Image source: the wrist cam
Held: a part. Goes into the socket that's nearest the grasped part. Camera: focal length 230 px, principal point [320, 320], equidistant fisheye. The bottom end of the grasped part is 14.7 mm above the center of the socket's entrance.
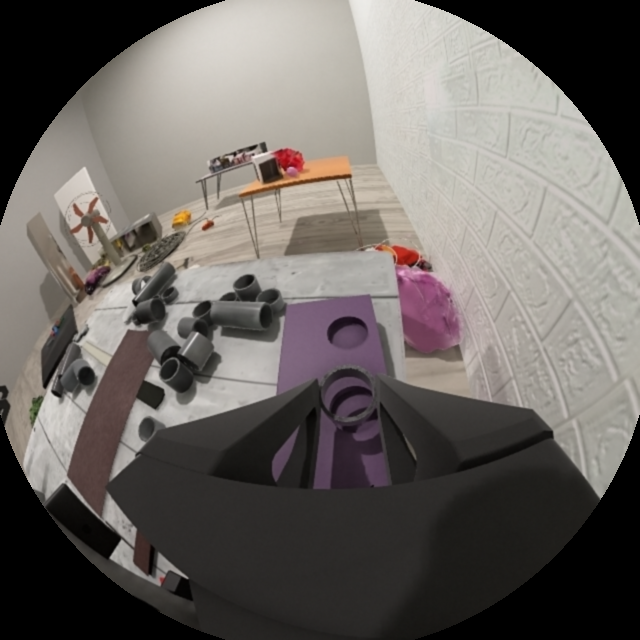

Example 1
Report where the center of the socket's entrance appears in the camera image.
[354, 408]
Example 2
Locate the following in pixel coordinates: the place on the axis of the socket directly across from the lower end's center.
[353, 398]
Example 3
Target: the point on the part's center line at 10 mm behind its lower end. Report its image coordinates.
[347, 392]
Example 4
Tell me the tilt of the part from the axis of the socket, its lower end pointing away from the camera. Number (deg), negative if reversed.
5
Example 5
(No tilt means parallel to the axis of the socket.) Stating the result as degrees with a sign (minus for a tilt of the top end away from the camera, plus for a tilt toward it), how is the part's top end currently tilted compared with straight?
+5°
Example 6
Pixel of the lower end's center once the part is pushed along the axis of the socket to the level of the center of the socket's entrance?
[350, 408]
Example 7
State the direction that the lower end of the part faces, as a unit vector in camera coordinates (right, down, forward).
[0.16, 0.59, 0.79]
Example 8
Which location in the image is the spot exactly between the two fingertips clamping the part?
[347, 388]
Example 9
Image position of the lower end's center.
[348, 398]
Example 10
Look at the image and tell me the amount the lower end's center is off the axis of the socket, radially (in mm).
2.4 mm
